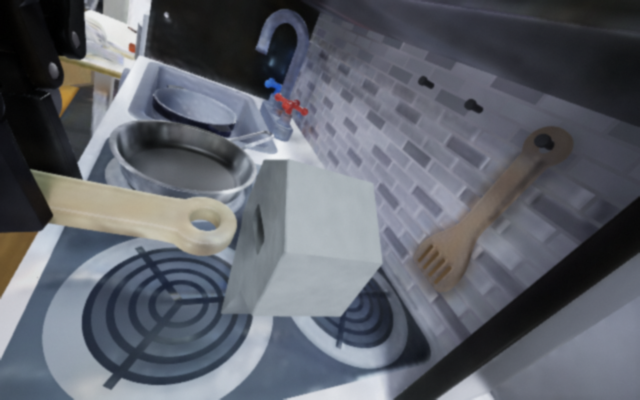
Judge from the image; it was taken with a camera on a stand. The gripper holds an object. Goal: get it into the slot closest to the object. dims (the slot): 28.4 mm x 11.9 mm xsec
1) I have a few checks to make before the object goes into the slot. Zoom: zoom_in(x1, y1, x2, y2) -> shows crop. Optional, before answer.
zoom_in(0, 40, 310, 350)
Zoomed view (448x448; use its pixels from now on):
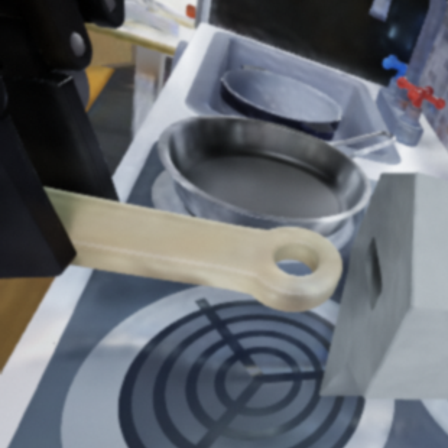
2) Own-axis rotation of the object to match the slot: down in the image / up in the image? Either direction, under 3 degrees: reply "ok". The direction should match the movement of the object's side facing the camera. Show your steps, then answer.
Across its leading end, its midline runs from (338, 290) to (341, 261)
Matched to the slot, that would run from (339, 289) to (340, 263)
So it's rolled about 9° down in the image
Answer: Up
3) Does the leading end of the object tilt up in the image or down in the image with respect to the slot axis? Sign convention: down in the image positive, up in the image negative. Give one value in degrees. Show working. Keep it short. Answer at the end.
Leading end at (339, 275)
50 mm back along its center line: (155, 244)
If it were straight, that would be at (151, 248)
The difference has a component of 4.5 px up in the image
At about 3.76 px/mm, that's 4.5 / 3.76 = 1.2 mm
Its back end leans asin(1.2 / 50) = 1° that way, so its leading end points down in the image
Answer: 1
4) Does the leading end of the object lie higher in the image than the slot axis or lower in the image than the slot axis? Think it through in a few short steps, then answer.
Leading end at (339, 275), slot at (372, 271)
Gap along the axis ≈ 11.7 mm
Pushed straight in, it lands at (374, 280)
Its miss has a component of 9.1 px down in the image
Scale that way ≈ 2.95 px/mm
Offset = 9.1 / 2.95 = 3.1 mm
Answer: Lower
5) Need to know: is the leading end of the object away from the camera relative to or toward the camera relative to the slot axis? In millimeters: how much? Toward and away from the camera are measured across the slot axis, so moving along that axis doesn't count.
Toward, 4.1 mm
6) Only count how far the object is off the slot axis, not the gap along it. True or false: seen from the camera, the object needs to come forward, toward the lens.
False
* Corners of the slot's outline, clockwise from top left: (374, 233), (383, 288), (371, 313), (364, 257)
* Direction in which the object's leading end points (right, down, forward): [0.89, 0.22, 0.40]
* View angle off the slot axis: 74 degrees
